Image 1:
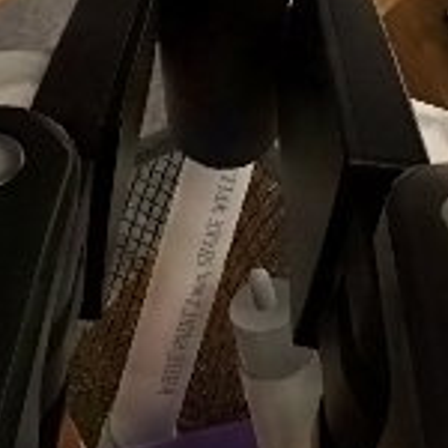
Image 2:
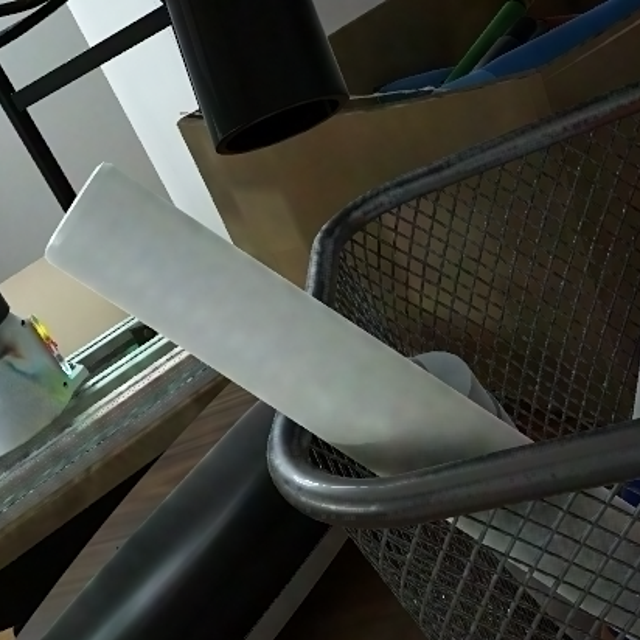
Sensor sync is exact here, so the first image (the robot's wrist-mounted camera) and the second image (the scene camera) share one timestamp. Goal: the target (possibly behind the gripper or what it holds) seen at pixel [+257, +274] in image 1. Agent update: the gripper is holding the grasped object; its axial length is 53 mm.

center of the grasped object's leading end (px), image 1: (224, 113)
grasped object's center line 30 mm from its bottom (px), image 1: (223, 17)
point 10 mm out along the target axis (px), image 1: (247, 240)
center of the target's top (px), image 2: (406, 361)
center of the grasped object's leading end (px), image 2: (282, 126)
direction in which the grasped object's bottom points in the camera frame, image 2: [0.33, 0.94, -0.04]
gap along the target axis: 39.4 mm
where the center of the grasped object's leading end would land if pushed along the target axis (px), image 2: (390, 369)
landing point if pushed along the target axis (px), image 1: (266, 263)

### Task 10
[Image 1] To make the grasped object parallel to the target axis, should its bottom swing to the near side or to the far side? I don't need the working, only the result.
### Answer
near side

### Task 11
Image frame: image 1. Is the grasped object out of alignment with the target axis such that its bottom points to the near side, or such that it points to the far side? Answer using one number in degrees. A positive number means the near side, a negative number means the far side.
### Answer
-24

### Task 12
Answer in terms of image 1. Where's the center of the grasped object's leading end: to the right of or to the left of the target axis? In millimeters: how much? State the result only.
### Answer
right, 2.1 mm

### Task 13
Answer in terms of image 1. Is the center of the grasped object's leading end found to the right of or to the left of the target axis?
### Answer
right

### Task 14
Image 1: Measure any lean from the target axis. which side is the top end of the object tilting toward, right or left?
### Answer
right

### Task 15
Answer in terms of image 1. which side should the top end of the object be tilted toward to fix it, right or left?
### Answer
left

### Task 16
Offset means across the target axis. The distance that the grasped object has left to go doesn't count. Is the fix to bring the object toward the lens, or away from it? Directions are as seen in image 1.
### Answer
Toward the lens, 1.6 mm.

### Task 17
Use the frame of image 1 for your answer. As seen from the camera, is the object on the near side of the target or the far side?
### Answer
far

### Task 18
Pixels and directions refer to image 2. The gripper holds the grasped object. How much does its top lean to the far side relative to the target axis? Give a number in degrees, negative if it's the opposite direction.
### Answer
24
